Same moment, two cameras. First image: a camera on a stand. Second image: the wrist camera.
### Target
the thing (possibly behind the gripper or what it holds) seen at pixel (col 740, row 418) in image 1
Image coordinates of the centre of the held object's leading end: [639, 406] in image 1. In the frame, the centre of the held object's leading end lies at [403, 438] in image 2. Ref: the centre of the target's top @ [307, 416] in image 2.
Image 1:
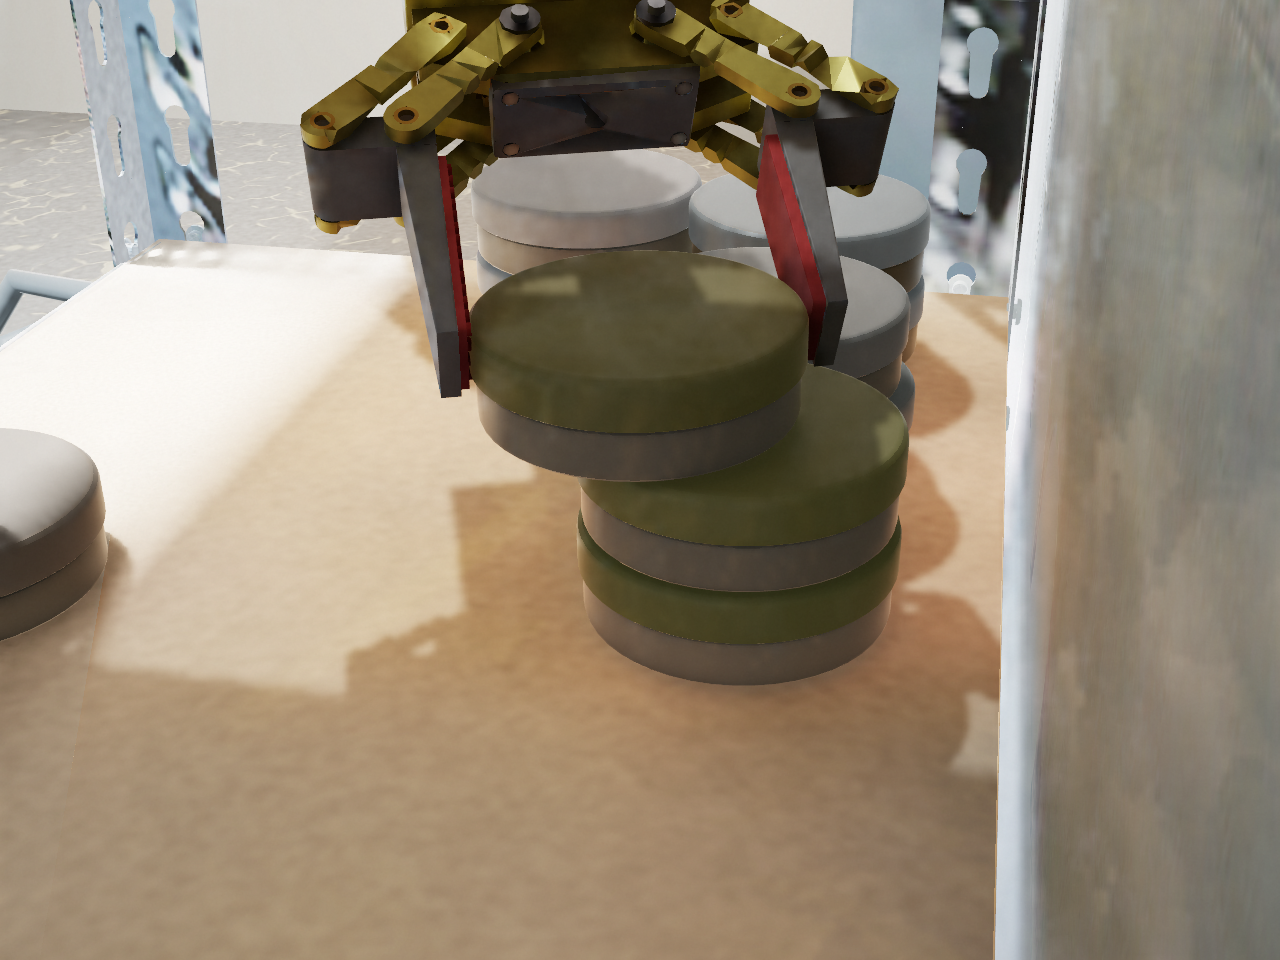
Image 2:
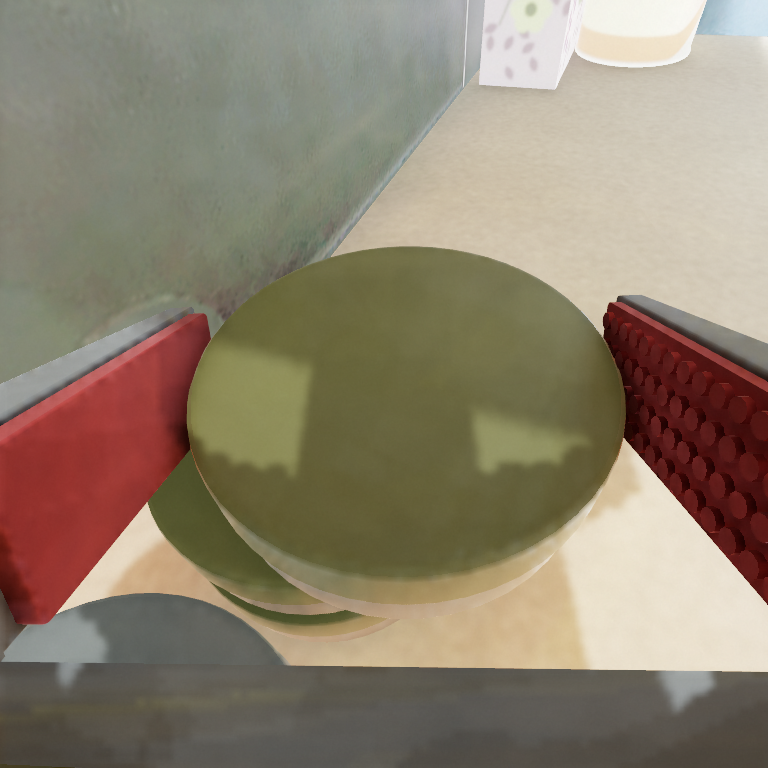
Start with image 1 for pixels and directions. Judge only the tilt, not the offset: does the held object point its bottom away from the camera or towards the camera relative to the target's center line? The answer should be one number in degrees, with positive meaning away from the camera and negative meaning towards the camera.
1
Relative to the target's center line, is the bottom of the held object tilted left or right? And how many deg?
1° right
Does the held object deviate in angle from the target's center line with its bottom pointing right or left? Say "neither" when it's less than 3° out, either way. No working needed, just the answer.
neither
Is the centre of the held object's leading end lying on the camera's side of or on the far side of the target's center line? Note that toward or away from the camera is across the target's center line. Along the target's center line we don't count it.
far side
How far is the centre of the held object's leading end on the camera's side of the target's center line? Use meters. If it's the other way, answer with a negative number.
-0.0034
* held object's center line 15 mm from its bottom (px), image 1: [638, 349]
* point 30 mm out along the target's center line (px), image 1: [743, 299]
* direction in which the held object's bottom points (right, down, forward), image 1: [0.02, 0.87, 0.49]
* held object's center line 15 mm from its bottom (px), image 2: [402, 395]
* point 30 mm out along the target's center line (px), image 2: [278, 322]
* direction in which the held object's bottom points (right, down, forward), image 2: [0.05, 0.67, 0.74]
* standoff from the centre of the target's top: 0.0013 m
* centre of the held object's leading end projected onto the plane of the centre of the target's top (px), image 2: [403, 442]
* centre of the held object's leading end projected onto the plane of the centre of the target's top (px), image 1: [639, 411]
